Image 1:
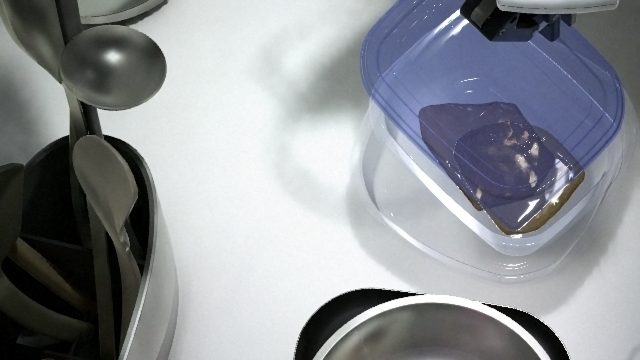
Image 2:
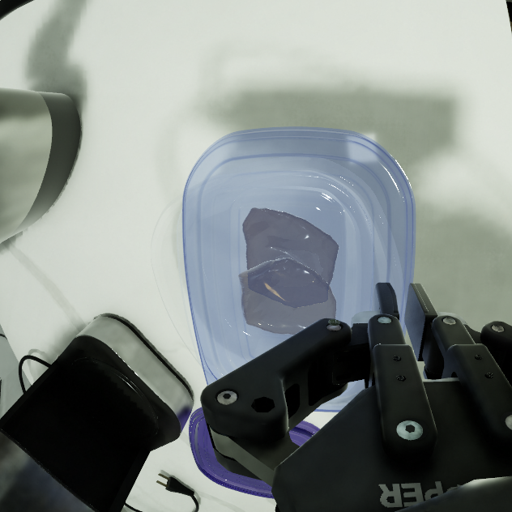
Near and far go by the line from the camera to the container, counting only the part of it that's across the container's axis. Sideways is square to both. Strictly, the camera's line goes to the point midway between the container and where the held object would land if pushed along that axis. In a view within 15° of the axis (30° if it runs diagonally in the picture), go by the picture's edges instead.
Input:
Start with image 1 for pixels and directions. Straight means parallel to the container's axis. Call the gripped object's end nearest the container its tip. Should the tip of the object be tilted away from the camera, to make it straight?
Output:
No

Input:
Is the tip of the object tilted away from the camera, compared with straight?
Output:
Yes

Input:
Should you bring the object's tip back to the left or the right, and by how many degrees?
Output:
The left, 3.9°

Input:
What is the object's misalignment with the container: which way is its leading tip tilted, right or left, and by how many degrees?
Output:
Right, 3.9 degrees

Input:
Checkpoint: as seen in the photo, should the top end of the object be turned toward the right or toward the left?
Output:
right

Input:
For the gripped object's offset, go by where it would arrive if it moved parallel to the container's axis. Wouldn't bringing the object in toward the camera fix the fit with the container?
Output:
Yes

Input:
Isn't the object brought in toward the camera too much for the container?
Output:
No

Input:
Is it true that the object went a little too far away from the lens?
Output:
Yes

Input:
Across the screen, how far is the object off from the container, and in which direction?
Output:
3.1 mm to the left

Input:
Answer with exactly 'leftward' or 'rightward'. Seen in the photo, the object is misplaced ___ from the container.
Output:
leftward
